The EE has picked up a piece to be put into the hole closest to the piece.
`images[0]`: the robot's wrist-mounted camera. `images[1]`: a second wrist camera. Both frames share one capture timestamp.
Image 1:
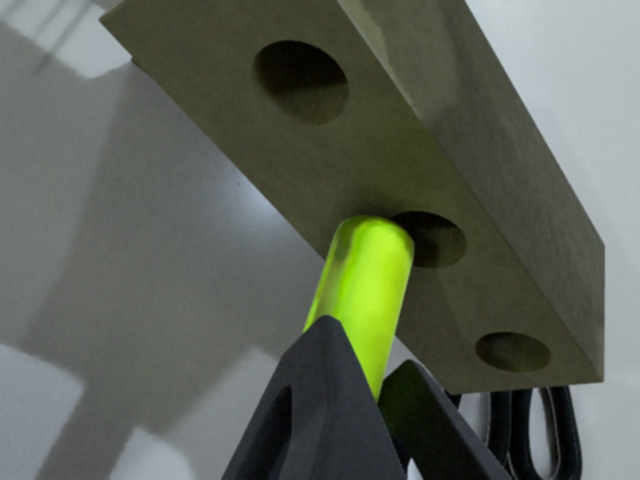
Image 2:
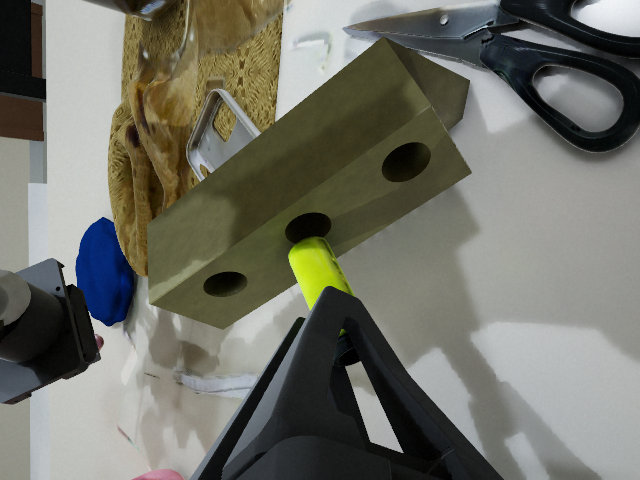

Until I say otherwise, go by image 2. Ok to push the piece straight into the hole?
Not yet. Swing the piece's rear end 7 degrees left and 2 degrees to the near side, pivoting on its leading end. Move the piece 2.8 mm right and 9.5 mm to the near side. Then guide it straight in.
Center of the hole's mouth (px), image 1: (423, 240)
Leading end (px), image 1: (376, 236)
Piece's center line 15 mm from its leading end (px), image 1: (359, 296)
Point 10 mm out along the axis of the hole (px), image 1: (414, 277)
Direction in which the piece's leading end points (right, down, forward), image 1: [0.28, -0.82, 0.50]
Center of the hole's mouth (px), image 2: (308, 228)
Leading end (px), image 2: (307, 249)
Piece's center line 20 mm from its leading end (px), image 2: (325, 288)
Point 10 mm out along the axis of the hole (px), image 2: (314, 248)
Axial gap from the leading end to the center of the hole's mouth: 2.2 mm
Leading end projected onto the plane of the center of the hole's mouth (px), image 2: (305, 245)
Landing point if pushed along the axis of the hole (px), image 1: (378, 228)
